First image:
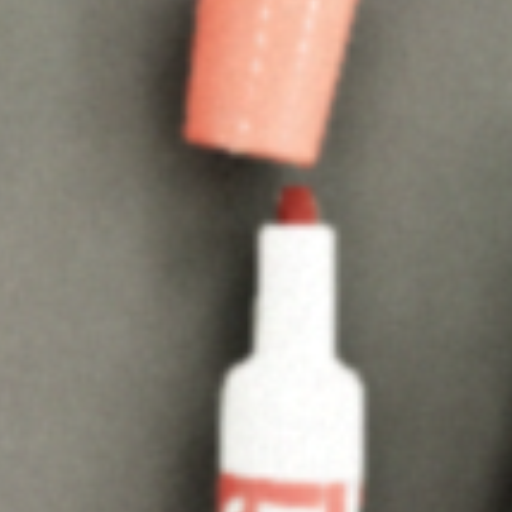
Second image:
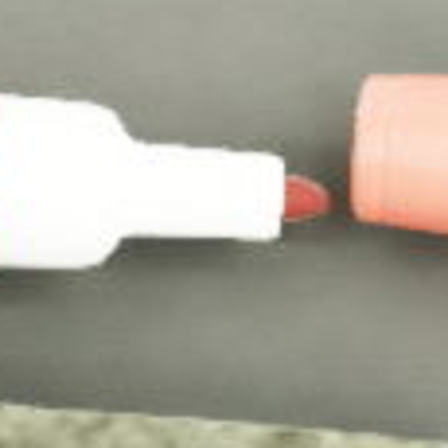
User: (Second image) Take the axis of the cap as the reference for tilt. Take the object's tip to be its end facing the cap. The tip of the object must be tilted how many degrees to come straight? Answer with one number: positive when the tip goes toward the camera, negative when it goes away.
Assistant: +12°
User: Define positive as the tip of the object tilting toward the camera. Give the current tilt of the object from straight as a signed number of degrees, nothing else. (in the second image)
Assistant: -12
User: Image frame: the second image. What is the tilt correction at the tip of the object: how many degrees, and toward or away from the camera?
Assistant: 12° toward the camera
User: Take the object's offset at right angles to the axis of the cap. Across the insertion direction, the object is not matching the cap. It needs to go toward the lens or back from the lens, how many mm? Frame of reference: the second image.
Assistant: Back from the lens, 3 mm.
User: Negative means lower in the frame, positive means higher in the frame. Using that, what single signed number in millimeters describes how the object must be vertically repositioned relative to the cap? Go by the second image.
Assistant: +6 mm
